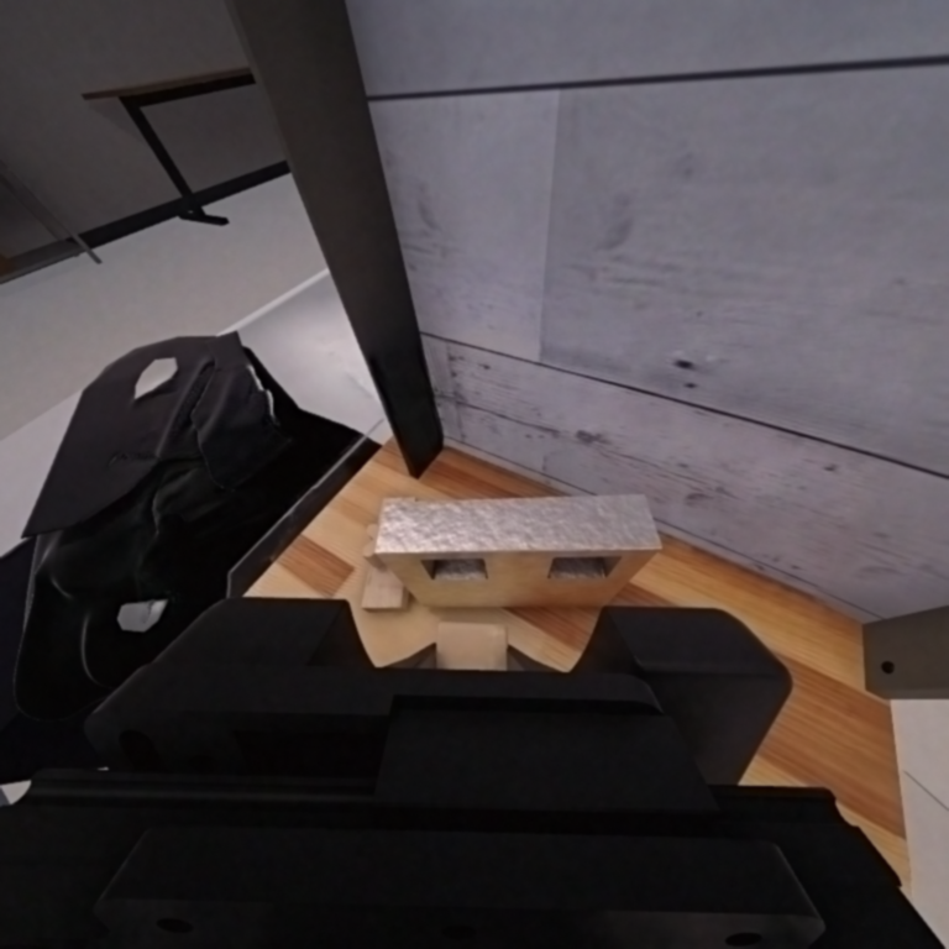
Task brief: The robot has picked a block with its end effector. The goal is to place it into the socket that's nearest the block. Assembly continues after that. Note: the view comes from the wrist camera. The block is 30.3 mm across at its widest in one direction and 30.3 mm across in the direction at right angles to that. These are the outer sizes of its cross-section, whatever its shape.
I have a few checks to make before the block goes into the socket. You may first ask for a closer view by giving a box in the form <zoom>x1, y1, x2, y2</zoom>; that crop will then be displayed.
<zoom>380, 540, 530, 690</zoom>
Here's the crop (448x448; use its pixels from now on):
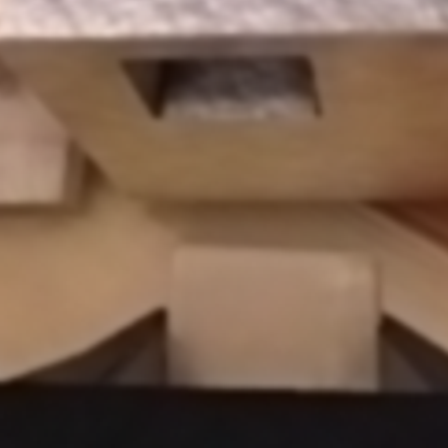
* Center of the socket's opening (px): (225, 90)
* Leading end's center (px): (268, 266)
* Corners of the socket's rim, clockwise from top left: (115, 58), (311, 55), (321, 117), (154, 119)
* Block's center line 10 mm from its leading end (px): (266, 339)
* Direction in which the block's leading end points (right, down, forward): [0.02, -0.81, 0.59]
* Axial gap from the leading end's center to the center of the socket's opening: 28 mm
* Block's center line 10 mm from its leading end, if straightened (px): (266, 339)
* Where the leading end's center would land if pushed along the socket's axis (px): (272, 90)
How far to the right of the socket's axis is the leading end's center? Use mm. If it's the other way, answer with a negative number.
+8
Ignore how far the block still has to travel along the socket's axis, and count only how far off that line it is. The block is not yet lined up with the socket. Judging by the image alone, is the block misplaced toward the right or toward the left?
Toward the right
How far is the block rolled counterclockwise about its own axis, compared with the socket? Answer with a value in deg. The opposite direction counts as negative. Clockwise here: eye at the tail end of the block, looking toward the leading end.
-12
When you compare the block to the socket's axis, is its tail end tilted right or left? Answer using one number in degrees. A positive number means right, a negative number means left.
0
